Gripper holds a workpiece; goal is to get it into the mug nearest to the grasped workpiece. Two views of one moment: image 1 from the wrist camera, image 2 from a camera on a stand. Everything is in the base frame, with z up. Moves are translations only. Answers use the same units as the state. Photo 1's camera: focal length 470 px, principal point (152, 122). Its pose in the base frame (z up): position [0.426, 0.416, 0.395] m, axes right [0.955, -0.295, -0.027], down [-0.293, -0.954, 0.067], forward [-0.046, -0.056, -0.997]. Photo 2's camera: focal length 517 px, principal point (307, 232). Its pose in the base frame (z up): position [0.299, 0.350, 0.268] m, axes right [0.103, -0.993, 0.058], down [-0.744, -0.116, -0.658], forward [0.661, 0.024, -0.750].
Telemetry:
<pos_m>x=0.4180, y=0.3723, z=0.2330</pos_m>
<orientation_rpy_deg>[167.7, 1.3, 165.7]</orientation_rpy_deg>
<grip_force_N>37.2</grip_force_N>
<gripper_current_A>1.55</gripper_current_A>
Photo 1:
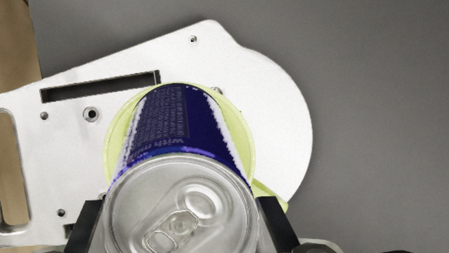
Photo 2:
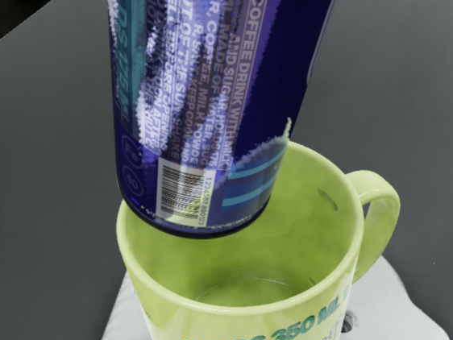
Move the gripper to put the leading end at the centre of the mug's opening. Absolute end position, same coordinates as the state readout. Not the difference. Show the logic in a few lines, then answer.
Now at x=0.4180, y=0.3723, z=0.2330
Move by x=-0.0039, y=-0.0164, z=-0.0096
x: 0.4180 - 0.0039 = 0.4141
y: 0.3723 - 0.0164 = 0.3559
z: 0.2330 - 0.0096 = 0.2234
Answer: x=0.4141, y=0.3559, z=0.2234
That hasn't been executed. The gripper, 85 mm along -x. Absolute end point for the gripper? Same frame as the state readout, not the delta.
x=0.3330, y=0.3723, z=0.2330
